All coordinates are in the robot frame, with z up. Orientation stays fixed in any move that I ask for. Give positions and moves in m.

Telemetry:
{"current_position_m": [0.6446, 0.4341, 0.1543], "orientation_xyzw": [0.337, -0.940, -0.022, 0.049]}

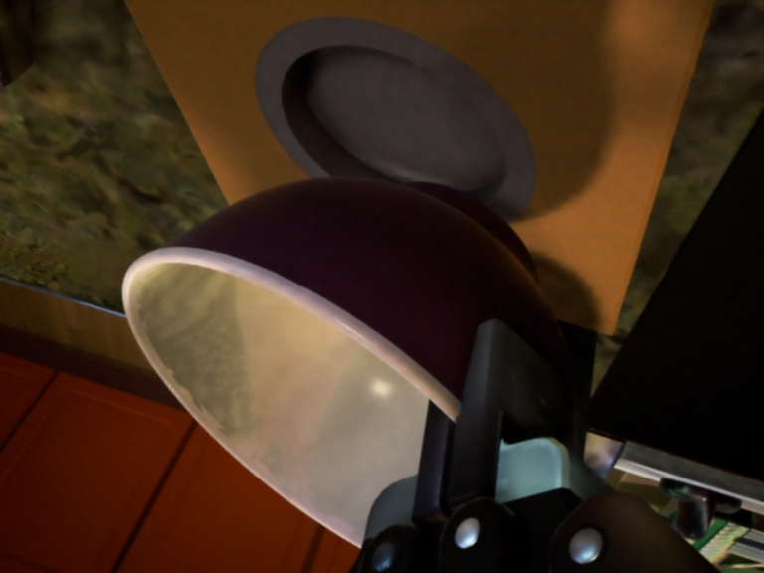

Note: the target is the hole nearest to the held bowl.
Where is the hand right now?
[0.6446, 0.4341, 0.1543]
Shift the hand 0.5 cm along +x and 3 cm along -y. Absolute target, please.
[0.6496, 0.4041, 0.1543]
